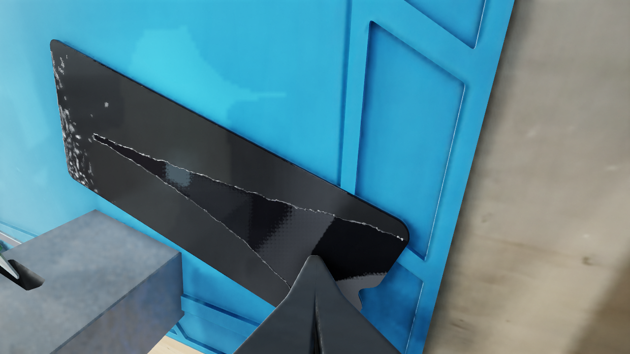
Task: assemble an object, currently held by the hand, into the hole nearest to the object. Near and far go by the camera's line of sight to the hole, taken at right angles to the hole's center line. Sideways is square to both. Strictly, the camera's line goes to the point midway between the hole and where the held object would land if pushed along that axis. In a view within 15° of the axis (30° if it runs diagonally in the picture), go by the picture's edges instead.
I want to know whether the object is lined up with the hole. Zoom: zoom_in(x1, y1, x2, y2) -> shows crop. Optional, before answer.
zoom_in(0, 240, 100, 340)
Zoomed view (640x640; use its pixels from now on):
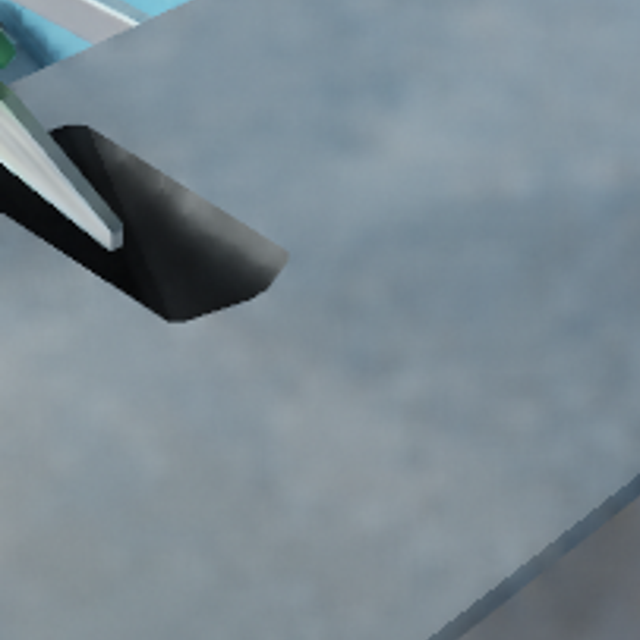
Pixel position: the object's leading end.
(59, 203)
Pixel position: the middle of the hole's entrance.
(129, 221)
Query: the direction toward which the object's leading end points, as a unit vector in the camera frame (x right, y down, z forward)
[-0.11, 0.79, 0.60]
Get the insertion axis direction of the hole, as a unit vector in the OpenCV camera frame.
[-0.19, 0.86, 0.47]
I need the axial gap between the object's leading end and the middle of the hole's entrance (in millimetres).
4.2 mm
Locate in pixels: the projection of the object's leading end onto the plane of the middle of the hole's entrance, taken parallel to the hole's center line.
(80, 249)
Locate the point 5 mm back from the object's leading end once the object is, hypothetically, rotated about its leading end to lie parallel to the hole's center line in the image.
(33, 146)
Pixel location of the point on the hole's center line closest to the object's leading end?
(109, 176)
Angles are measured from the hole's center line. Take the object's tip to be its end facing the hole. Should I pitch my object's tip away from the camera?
No.
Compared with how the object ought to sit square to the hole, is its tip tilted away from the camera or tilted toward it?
Away from the camera
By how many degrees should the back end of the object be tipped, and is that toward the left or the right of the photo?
9.1°, toward the right.
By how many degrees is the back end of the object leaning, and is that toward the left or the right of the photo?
9.1°, toward the left.
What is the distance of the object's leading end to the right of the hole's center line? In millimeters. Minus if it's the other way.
-2.4
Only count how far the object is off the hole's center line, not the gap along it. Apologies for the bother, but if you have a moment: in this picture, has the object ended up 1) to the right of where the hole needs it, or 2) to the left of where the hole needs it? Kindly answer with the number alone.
2
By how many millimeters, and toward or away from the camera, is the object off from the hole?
0.8 mm toward the camera.
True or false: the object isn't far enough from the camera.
True
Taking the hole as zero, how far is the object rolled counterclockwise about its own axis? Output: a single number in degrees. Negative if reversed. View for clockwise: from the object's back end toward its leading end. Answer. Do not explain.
-2.9
